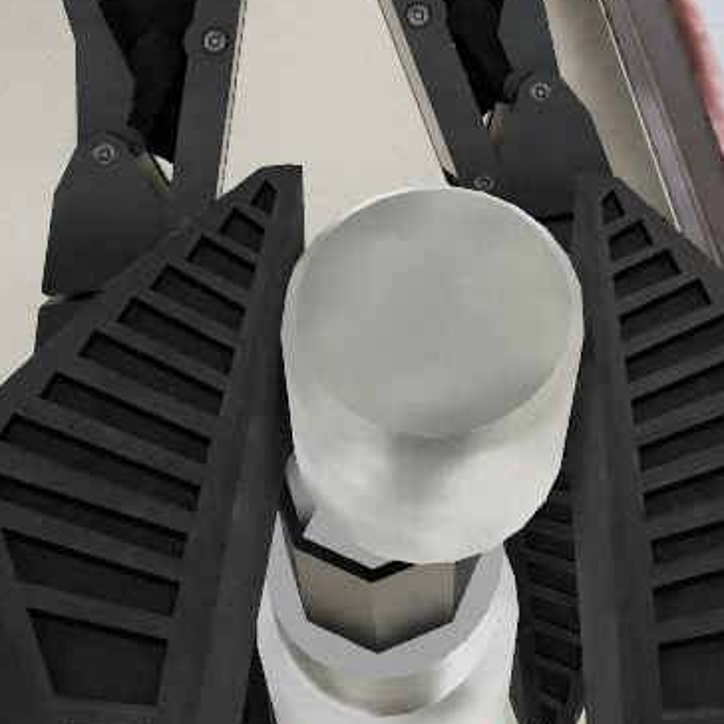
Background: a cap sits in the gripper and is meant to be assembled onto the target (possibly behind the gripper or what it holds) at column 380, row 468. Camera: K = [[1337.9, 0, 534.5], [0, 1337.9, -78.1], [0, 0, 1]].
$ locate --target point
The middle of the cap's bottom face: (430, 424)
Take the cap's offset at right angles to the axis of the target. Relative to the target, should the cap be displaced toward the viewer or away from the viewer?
Toward the viewer
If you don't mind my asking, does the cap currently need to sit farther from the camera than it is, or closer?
closer
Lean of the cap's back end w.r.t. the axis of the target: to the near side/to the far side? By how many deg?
1.0° to the far side
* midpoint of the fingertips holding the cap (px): (437, 262)
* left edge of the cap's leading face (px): (293, 433)
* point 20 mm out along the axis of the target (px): (375, 386)
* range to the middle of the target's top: 16.8 cm
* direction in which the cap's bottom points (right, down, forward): [-0.07, 0.73, 0.68]
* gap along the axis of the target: 8 mm
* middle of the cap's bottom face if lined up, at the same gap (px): (378, 438)
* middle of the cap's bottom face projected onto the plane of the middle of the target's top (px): (430, 455)
